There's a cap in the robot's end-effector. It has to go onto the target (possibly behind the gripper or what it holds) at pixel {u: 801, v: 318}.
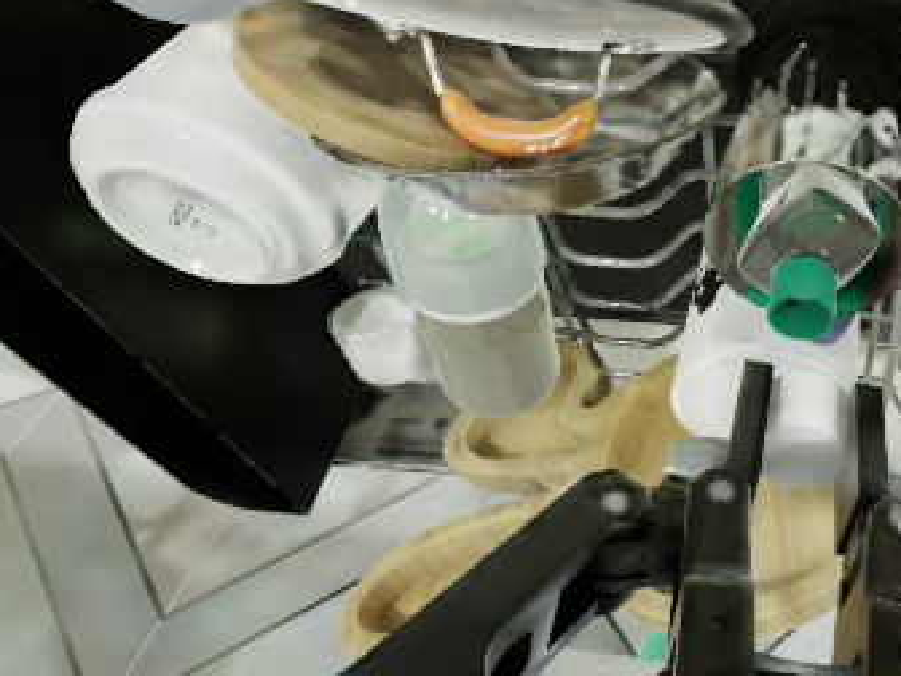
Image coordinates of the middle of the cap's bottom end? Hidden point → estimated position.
(801, 404)
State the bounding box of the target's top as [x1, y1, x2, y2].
[766, 295, 834, 340]
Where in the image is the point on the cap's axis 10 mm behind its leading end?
(800, 433)
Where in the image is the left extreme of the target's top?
(766, 315)
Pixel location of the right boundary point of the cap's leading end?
(846, 407)
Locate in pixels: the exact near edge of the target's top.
(803, 294)
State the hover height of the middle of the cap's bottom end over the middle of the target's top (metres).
0.0347
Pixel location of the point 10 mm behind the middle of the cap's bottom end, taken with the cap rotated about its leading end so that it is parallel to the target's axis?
(798, 437)
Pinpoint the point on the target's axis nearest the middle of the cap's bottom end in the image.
(791, 416)
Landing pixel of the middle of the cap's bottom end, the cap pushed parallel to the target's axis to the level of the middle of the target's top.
(810, 305)
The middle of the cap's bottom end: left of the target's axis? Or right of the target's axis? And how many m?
0.0023 m right
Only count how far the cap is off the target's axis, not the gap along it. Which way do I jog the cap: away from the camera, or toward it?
away
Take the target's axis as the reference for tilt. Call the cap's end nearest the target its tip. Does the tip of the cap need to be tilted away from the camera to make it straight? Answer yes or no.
no
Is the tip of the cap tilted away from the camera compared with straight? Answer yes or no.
yes
